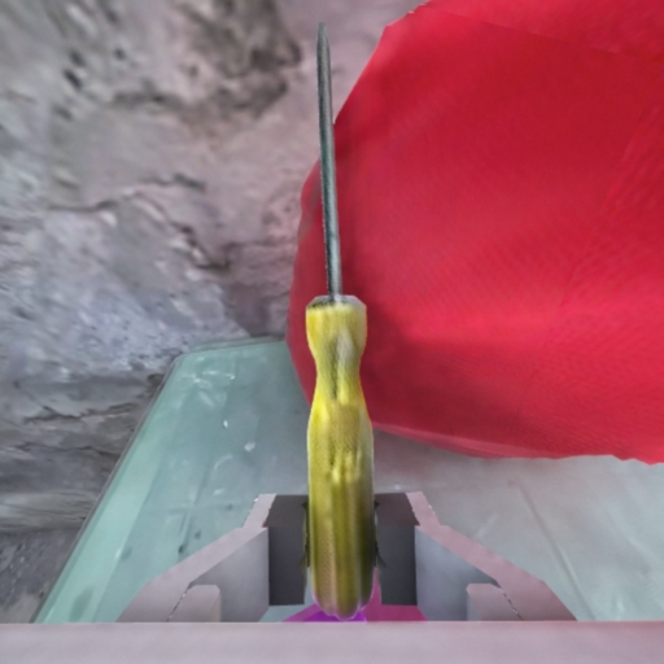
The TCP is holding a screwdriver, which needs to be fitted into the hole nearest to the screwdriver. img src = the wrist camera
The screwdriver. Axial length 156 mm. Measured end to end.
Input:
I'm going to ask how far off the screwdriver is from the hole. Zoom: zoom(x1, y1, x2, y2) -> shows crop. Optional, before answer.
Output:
zoom(90, 274, 480, 664)
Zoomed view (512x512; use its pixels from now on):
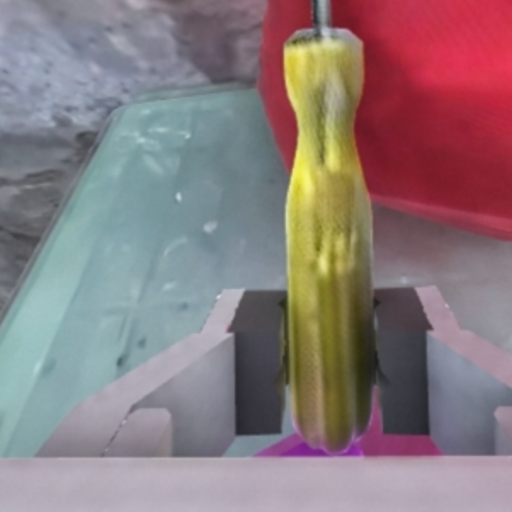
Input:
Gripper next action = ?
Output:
Swing the screwdriver's back end 4° left and 22° away from the camera, pivoting on its leading end. Shift the screwdriver 4.1 mm left and 6.6 mm away from the camera. Then push it straight in.
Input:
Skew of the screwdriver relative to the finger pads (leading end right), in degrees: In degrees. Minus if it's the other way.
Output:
0
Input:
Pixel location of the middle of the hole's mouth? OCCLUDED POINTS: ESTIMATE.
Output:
[316, 468]
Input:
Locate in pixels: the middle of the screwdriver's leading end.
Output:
[331, 423]
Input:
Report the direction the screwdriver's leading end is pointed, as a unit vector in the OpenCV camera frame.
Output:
[0.03, 1.00, 0.01]
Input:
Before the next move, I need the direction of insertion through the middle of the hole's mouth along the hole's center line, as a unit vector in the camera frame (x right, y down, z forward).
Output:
[0.12, 0.93, -0.35]
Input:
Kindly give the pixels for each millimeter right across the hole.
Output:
4.6
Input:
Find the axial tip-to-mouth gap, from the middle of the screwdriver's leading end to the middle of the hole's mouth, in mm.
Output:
9.8 mm
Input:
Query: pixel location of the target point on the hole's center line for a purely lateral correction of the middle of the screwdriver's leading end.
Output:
[311, 411]
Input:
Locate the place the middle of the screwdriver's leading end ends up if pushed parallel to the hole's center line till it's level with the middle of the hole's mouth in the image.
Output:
[337, 485]
